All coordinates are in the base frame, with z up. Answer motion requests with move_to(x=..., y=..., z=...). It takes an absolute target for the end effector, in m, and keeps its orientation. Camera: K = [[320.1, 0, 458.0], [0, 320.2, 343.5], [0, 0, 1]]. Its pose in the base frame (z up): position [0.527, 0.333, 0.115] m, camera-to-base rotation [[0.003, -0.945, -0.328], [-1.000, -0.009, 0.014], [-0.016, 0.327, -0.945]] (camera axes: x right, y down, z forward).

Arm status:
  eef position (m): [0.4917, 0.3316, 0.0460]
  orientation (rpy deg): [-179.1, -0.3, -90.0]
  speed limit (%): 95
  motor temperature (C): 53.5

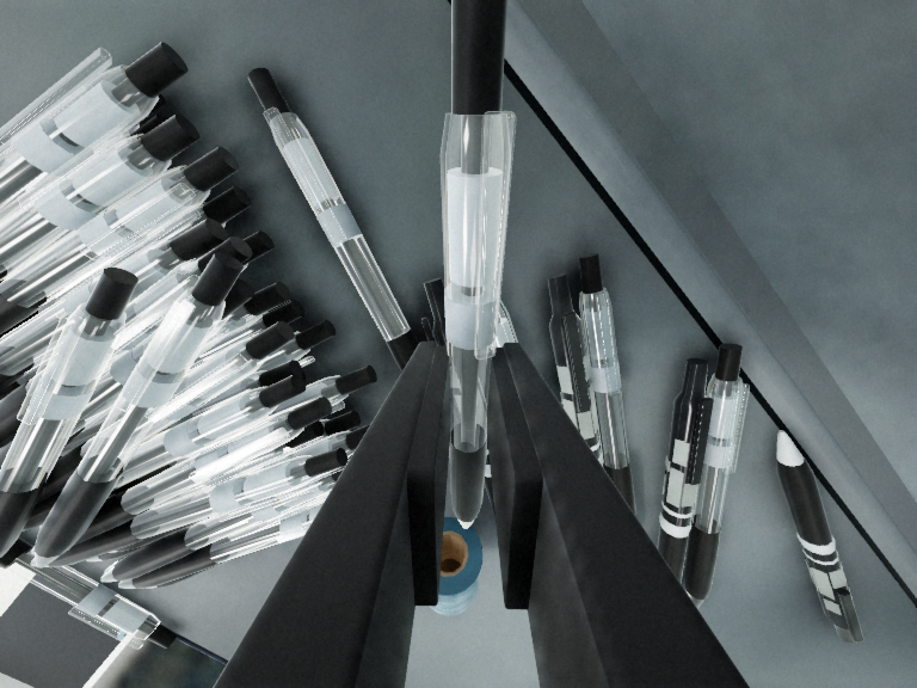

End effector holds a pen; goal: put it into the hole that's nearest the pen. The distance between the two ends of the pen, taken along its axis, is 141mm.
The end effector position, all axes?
[0.4917, 0.3316, 0.0460]
